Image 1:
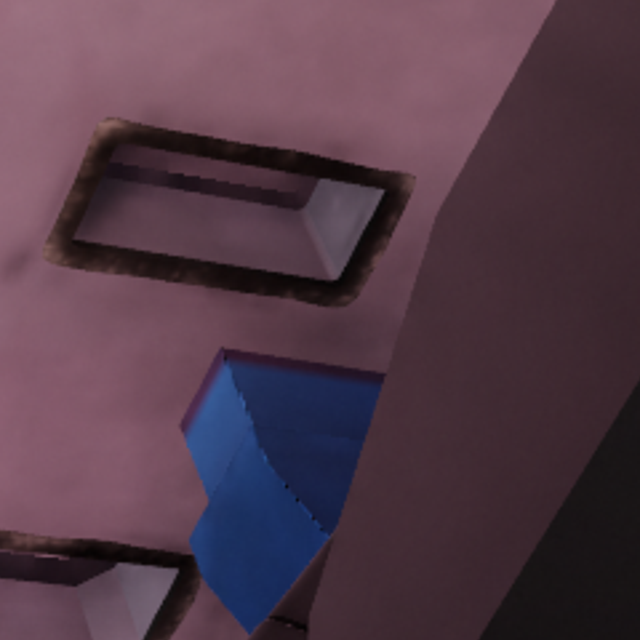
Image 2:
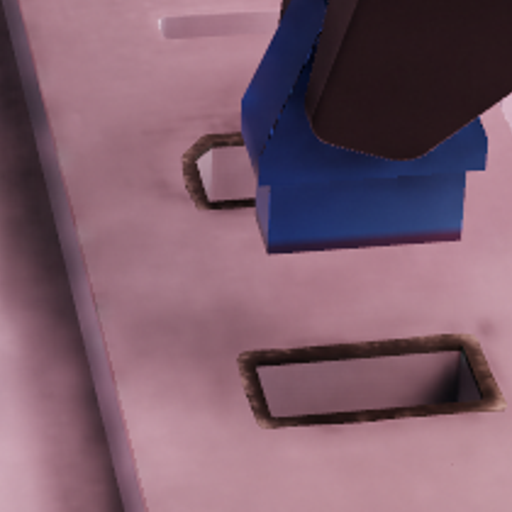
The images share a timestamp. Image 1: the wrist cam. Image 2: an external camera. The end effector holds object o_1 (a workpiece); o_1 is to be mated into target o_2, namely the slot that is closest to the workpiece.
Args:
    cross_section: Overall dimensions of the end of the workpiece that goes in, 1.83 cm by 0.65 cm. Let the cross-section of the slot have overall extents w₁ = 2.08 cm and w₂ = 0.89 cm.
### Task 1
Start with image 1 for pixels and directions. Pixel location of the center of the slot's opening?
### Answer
(232, 217)
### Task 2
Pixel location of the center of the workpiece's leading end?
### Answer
(327, 406)
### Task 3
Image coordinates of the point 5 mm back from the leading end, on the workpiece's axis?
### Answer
(352, 461)
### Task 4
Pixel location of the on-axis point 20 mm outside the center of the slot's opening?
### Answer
(322, 418)
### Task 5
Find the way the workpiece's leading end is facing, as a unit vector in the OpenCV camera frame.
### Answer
[-0.25, -0.56, 0.79]
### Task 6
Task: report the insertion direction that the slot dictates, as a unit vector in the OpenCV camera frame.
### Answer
[-0.25, -0.56, 0.79]
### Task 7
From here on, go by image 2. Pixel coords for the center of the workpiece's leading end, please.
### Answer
(357, 227)
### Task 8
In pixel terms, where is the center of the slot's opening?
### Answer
(368, 380)
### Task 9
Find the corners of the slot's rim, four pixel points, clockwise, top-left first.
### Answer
(253, 361), (463, 343), (486, 400), (270, 419)
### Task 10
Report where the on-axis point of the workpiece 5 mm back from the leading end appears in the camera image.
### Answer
(360, 183)
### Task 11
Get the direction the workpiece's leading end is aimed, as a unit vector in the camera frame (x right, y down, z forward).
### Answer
[0.00, 0.86, 0.50]
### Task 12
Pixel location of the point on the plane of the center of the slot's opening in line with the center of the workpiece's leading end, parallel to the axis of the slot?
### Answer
(348, 375)
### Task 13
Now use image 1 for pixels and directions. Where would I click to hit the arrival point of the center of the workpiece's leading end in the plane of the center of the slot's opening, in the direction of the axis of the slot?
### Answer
(249, 233)
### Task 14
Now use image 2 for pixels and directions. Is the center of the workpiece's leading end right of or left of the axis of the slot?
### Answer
left
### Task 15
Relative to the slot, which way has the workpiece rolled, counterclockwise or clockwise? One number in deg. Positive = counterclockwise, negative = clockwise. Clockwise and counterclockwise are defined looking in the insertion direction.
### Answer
-1
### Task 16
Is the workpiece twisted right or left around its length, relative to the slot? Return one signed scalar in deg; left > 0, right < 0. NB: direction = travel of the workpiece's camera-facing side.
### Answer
+1
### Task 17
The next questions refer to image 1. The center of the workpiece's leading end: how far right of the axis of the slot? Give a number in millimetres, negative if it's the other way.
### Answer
+1
